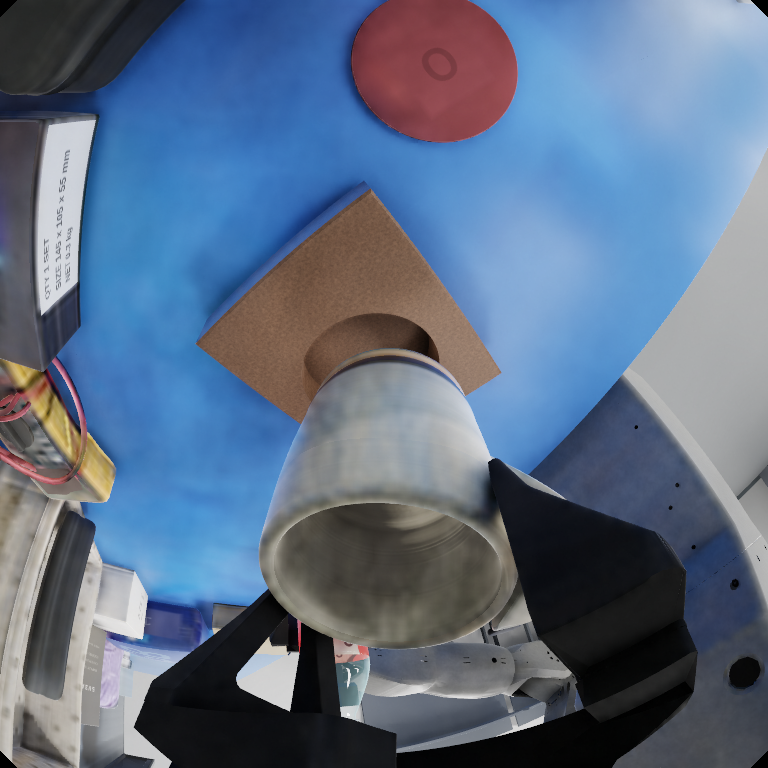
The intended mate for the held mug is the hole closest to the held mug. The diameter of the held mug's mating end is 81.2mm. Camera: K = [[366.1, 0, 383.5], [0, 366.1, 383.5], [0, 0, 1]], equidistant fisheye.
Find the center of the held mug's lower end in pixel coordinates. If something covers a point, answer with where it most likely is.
x=390, y=423

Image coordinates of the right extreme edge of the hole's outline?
x=439, y=359

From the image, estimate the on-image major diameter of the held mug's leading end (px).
156

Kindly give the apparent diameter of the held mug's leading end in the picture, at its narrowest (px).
137

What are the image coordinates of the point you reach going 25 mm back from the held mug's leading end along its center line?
x=389, y=450

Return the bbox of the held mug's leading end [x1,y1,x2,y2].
[312, 347, 468, 485]

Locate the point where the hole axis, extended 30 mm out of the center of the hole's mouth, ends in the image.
x=379, y=409

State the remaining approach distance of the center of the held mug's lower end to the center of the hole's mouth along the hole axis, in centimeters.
4.09 cm

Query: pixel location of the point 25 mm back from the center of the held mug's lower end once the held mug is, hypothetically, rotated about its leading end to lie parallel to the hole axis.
x=399, y=461

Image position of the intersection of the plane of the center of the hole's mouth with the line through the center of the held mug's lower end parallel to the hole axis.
x=378, y=374

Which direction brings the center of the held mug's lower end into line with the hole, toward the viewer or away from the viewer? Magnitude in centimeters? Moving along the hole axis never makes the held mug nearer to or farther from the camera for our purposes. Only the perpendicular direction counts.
0.10 cm toward

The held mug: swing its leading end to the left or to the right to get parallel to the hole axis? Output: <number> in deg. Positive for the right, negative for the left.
-8

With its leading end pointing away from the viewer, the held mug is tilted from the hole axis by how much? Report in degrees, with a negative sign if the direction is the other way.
19
